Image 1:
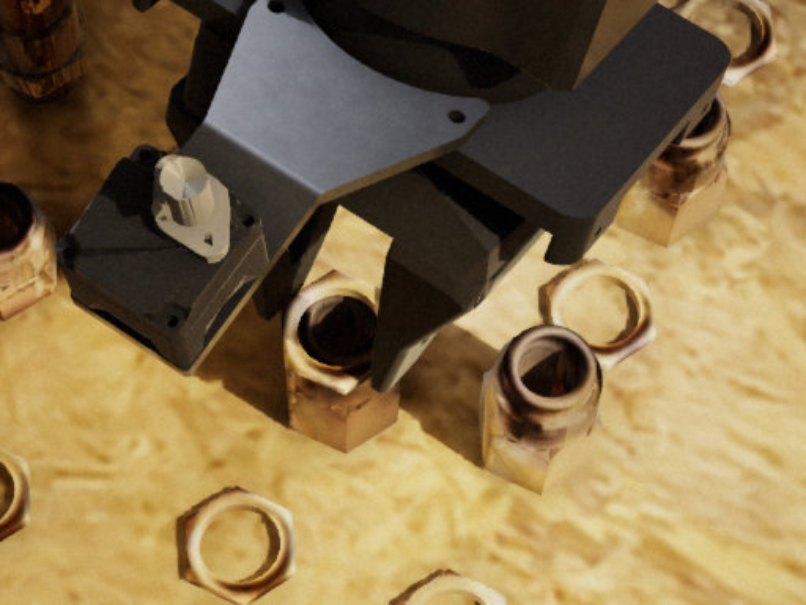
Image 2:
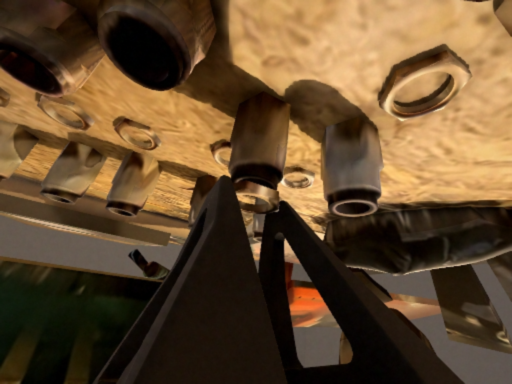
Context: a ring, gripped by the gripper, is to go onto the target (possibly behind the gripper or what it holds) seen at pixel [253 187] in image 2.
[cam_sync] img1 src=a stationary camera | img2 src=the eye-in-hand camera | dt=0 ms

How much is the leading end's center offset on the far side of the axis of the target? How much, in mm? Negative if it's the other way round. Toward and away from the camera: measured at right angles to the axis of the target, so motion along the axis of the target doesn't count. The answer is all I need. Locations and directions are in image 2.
3.8

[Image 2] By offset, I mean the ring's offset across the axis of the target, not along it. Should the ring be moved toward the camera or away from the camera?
toward the camera

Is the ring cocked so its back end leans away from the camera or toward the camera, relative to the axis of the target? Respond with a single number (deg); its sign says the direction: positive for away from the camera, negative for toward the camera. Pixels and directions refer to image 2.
1

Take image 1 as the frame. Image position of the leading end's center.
[339, 334]

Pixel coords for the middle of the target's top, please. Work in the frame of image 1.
[342, 323]

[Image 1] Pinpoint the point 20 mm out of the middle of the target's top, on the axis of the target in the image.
[342, 286]

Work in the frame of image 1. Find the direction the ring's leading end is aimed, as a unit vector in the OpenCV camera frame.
[-0.01, 0.41, 0.91]

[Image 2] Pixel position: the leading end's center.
[251, 196]

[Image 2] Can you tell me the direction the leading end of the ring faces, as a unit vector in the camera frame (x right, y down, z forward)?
[0.15, -0.89, 0.42]

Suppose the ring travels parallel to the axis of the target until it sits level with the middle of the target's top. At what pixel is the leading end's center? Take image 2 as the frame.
[252, 190]

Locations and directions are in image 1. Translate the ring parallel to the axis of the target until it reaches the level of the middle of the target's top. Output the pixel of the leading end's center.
[339, 339]
